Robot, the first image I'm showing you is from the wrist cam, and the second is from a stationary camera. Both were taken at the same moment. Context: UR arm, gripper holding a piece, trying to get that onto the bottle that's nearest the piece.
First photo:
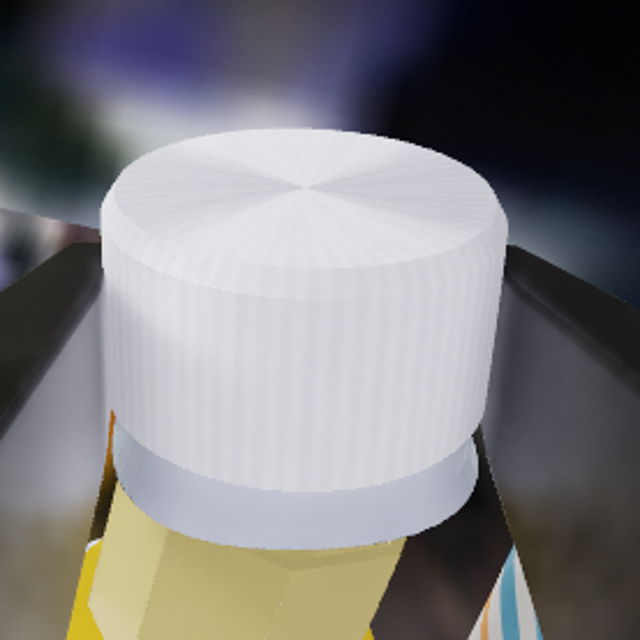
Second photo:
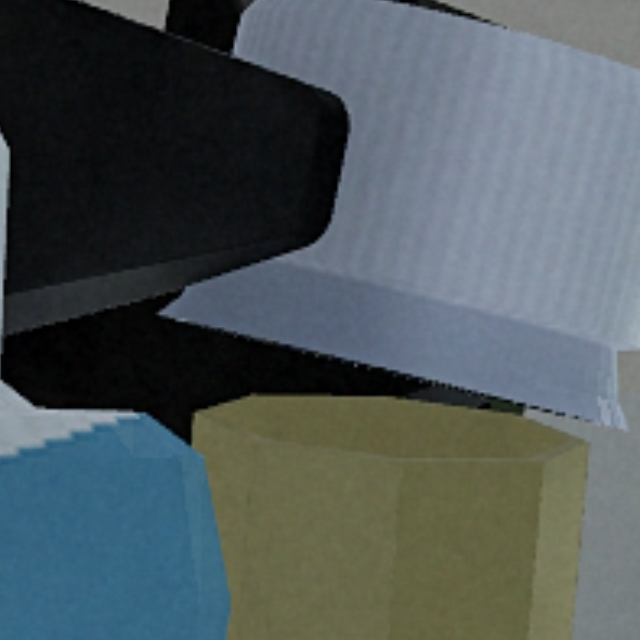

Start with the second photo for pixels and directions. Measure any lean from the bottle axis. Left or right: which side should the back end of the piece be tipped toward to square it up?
Left

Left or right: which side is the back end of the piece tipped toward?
Right

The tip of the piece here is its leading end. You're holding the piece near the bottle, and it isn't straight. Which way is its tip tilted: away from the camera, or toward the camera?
toward

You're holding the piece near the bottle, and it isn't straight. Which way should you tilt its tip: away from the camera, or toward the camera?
away

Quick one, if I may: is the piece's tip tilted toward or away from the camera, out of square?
Toward
